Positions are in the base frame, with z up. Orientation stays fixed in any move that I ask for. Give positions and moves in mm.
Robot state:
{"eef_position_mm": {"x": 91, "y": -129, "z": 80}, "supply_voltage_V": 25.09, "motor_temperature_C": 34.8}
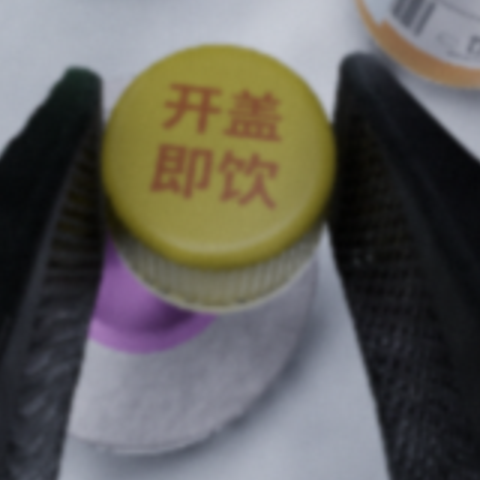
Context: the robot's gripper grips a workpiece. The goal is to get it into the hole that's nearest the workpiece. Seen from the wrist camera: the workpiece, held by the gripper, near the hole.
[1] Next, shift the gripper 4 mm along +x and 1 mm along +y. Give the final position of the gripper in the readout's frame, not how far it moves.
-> {"x": 95, "y": -128, "z": 80}
